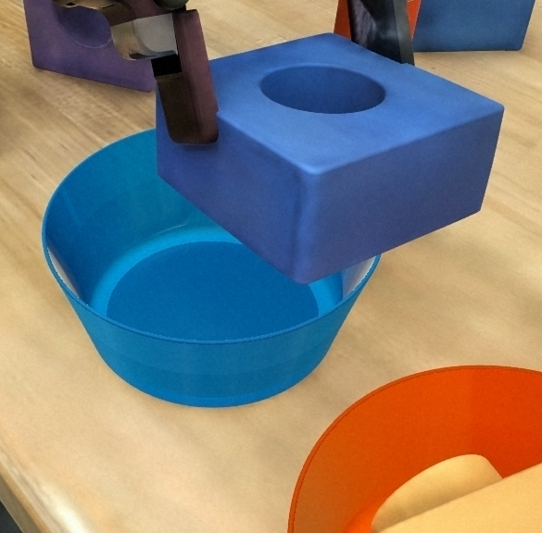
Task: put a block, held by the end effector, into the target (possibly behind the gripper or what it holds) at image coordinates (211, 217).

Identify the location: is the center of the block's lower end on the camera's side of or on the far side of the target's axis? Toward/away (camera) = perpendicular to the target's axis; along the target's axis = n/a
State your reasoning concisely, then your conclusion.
Bottom at (313, 194), target at (211, 217)
Gap along the axis ≈ 15.7 mm
Pushed straight in, it lands at (309, 230)
Its miss has a component of 8.0 px towards the camera
Scale that way ≈ 1.84 px/mm
Offset = 8.0 / 1.84 = 4.3 mm
So: Camera's side
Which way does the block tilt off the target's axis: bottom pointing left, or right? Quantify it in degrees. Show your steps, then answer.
Bottom at (313, 194)
30 mm back along its center line: (323, 110)
If it were straight, that would be at (322, 116)
The difference has a component of 0.5 px right
At about 3.29 px/mm, that's 0.5 / 3.29 = 0.2 mm
Its tail end leans asin(0.2 / 30) = 0° that way
So: 0 degrees
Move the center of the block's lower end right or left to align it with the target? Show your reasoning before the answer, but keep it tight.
Bottom at (313, 194), target at (211, 217)
Gap along the axis ≈ 15.7 mm
Pushed straight in, it lands at (309, 230)
Its miss has a component of 98.6 px right
Scale that way ≈ 2.89 px/mm
Offset = 98.6 / 2.89 = 34.1 mm
So: Left
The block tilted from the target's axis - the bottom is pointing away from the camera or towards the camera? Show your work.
Bottom at (313, 194)
30 mm back along its center line: (323, 110)
If it were straight, that would be at (322, 116)
The difference has a component of 6.9 px away from the camera
At about 1.76 px/mm, that's 6.9 / 1.76 = 3.9 mm
Its tail end leans asin(3.9 / 30) = 7° that way, so its bottom points towards the camera
So: Towards
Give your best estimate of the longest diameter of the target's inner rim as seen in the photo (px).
333 px
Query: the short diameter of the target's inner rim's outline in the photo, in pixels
214 px
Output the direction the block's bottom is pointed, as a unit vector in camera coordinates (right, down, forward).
[0.00, 0.81, 0.58]
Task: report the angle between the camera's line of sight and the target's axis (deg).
51 degrees
